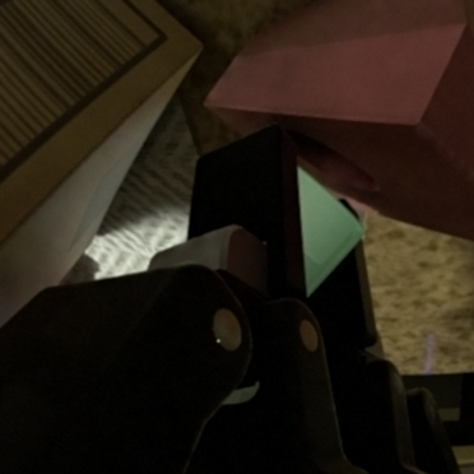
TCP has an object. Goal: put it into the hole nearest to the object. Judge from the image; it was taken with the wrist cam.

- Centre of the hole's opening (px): (326, 161)
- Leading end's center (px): (323, 195)
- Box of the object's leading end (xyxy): [282, 157, 366, 232]
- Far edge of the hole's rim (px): (321, 171)
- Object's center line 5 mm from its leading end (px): (308, 212)
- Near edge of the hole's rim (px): (332, 149)
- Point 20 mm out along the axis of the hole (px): (279, 238)
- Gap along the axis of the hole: 7.0 mm
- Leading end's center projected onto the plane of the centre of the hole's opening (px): (339, 168)
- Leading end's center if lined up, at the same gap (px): (310, 188)
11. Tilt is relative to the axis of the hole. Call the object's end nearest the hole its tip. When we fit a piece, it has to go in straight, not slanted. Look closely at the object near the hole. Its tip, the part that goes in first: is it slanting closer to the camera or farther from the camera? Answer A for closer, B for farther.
A
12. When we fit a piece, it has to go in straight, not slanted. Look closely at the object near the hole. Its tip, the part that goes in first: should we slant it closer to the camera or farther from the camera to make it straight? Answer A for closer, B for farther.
B
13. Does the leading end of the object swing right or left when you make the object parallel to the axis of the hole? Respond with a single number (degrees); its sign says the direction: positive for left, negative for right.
12
